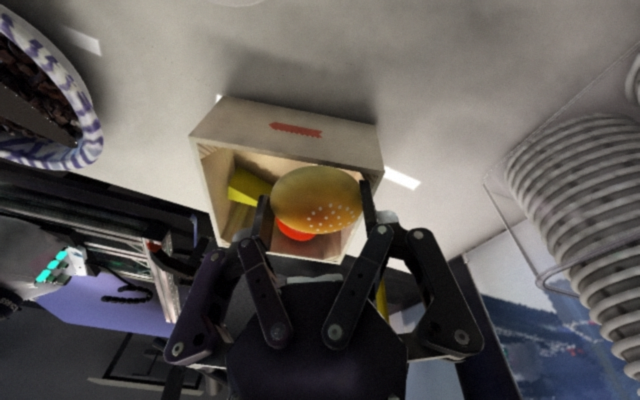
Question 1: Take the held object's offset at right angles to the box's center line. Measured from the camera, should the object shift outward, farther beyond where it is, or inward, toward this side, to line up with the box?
Outward
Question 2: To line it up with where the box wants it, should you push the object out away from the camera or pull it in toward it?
Push out
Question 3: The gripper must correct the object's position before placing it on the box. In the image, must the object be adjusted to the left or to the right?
To the left
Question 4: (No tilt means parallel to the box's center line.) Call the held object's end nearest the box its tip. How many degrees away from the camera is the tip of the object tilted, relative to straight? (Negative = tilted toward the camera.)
-2°
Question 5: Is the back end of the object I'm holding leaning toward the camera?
No.
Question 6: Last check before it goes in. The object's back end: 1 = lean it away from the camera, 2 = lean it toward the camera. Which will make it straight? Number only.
2
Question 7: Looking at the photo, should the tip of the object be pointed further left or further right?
It should be pointed further right.
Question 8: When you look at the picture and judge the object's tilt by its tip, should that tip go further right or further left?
The tip should go further right.
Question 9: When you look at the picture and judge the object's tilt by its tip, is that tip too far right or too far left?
The tip is too far left.
